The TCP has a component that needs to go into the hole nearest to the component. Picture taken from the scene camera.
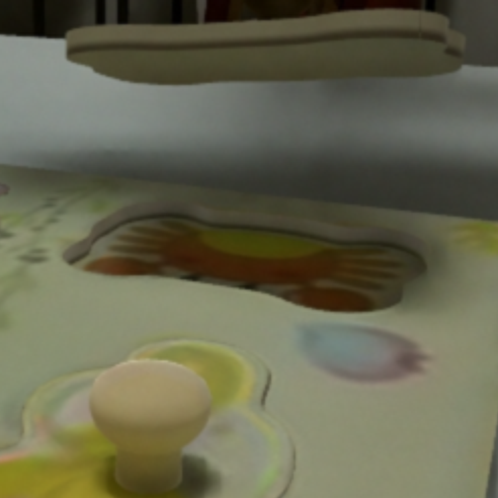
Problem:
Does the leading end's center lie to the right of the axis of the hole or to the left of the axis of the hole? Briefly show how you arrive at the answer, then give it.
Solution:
Leading end at [264, 65], hole at [246, 248]
Gap along the axis ≈ 31.0 mm
Pushed straight in, it lands at [252, 248]
Its miss has a component of 6.0 px to the right
Scale that way ≈ 5.84 px/mm
Offset = 6.0 / 5.84 = 1.0 mm
So: Right

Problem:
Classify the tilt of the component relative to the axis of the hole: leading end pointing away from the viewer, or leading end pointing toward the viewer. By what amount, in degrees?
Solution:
Toward, 16 degrees

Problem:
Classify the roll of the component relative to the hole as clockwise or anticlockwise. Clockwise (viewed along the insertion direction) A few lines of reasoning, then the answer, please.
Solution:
Across its leading end, its midline runs from [93, 72] to [462, 57]
Matched to the hole, that would run from [97, 73] to [461, 56]
So it's rolled about 3° anticlockwise
So: Anticlockwise

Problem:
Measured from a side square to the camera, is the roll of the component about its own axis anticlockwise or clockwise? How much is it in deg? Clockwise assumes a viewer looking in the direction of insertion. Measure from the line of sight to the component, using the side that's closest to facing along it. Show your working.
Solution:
Across its leading end, its midline runs from [93, 72] to [462, 57]
Square to the camera, that would run from [80, 66] to [458, 64]
So it's rolled about 14° clockwise
So: Clockwise, 14 degrees

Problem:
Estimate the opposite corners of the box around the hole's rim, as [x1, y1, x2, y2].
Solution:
[64, 201, 430, 311]

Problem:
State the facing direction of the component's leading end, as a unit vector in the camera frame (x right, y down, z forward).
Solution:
[-0.01, 0.99, 0.13]

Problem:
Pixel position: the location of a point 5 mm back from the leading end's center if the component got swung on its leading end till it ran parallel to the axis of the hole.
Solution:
[266, 33]
